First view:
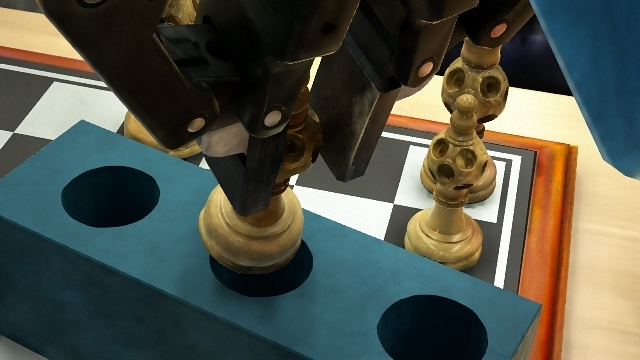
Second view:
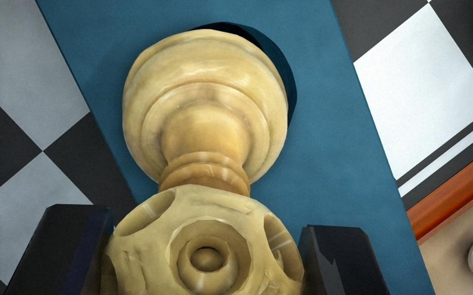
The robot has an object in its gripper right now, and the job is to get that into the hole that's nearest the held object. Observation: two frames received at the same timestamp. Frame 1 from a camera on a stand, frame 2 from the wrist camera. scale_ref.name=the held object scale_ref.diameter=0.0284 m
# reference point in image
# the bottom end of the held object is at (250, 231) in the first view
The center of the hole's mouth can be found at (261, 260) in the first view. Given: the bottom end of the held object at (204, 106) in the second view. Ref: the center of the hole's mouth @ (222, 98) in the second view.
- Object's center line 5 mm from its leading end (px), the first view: (252, 221)
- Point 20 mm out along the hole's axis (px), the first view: (262, 206)
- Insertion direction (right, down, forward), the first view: [-0.05, 0.78, 0.62]
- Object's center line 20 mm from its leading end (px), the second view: (202, 169)
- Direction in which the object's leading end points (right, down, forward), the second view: [-0.04, -0.51, 0.86]
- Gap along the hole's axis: 12.6 mm
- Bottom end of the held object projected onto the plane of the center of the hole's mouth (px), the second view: (203, 96)
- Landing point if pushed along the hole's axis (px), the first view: (249, 265)
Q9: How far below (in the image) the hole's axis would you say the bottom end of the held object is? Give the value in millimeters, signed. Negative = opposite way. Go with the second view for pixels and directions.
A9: -0.4
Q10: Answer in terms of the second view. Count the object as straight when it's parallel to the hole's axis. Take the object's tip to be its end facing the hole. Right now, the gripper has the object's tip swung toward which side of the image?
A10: Right
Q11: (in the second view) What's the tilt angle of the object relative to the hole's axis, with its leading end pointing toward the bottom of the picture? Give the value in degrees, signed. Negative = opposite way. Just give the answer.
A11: -17
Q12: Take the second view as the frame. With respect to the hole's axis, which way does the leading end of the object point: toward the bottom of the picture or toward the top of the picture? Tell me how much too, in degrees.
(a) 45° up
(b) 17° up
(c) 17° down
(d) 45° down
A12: b
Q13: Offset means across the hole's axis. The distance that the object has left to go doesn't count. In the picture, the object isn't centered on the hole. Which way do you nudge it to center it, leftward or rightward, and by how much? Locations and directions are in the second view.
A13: Rightward, 3.9 mm
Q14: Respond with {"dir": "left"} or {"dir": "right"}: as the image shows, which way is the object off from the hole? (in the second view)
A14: {"dir": "left"}
